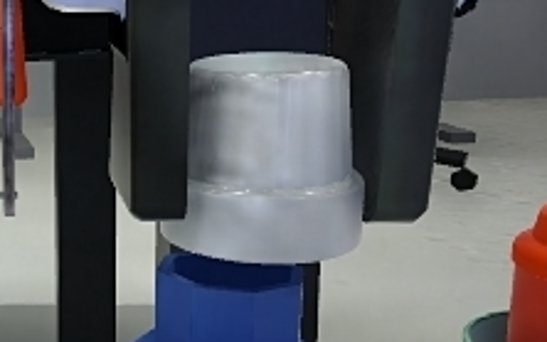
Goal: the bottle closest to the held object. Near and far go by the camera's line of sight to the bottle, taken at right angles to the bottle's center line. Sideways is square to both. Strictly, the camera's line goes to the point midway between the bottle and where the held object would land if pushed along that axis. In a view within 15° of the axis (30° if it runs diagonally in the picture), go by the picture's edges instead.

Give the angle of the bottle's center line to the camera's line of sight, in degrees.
73
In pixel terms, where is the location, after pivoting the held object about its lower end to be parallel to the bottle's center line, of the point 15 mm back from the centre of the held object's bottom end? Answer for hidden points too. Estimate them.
(260, 125)
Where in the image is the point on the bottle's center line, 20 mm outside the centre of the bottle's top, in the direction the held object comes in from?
(233, 127)
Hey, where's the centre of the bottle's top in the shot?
(228, 268)
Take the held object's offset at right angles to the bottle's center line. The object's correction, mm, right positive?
-3.3 mm
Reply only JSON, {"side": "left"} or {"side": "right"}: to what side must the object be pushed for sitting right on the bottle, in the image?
{"side": "left"}
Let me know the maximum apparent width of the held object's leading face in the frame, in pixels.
202
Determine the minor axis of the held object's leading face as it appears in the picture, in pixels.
57
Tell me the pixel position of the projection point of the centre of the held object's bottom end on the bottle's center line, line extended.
(230, 229)
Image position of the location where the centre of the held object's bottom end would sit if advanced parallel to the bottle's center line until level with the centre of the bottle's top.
(254, 274)
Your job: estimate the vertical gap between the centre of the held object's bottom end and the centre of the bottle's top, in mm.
5.6
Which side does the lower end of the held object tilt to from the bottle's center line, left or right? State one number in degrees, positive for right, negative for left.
-1
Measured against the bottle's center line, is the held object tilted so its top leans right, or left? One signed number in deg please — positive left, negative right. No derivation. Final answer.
-1
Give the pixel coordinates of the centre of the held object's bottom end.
(256, 234)
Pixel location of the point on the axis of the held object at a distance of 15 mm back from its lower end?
(262, 126)
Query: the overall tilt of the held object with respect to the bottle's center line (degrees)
3
